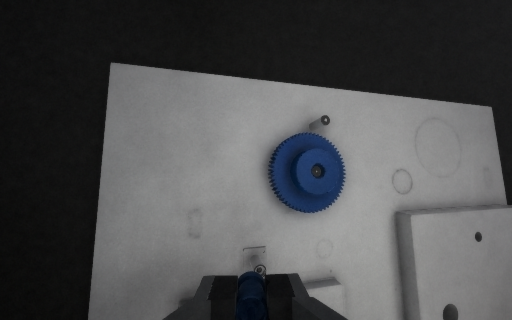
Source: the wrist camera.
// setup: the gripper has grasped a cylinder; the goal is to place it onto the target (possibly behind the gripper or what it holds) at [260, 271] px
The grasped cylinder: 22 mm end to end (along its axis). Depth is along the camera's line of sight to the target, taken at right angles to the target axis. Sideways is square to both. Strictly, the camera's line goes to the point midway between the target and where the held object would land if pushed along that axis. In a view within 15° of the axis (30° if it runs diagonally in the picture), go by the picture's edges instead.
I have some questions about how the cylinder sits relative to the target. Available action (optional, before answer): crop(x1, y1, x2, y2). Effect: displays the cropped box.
crop(170, 200, 290, 320)
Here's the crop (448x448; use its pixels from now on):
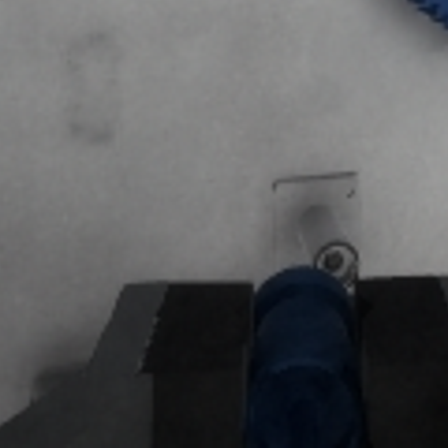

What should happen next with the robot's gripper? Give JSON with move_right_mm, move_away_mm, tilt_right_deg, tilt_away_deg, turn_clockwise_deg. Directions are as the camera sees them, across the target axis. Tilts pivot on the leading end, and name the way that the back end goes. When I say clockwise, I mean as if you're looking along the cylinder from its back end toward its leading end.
{"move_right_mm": 7.5, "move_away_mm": 11.6, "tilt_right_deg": 10, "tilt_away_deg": 1, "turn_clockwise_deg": 0}
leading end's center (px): [301, 322]
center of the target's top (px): [336, 267]
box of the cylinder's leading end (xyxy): [244, 263, 357, 380]
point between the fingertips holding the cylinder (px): [303, 333]
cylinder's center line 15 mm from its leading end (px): [302, 418]
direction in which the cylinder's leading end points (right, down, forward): [-0.04, 0.06, 1.00]
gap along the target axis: 27.2 mm
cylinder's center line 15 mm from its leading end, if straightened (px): [327, 408]
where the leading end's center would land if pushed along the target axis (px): [272, 224]
